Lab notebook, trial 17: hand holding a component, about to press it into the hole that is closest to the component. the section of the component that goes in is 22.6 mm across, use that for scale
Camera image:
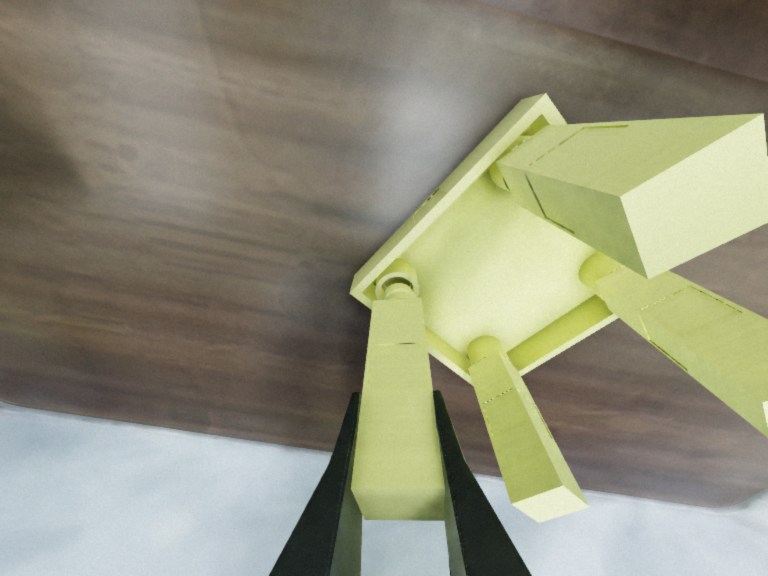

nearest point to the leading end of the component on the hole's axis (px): (397, 294)
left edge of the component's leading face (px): (384, 294)
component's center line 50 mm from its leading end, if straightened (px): (400, 339)
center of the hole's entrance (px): (397, 291)
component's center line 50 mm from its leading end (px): (398, 346)
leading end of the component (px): (398, 294)
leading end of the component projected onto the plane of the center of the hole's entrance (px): (398, 291)
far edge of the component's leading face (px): (398, 305)

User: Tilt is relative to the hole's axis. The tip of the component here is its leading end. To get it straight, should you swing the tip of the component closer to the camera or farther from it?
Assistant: farther

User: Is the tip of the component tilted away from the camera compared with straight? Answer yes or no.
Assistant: no
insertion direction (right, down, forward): [0.03, -0.49, 0.87]
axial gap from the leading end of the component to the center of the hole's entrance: 4.0 mm
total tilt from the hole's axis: 5.5°
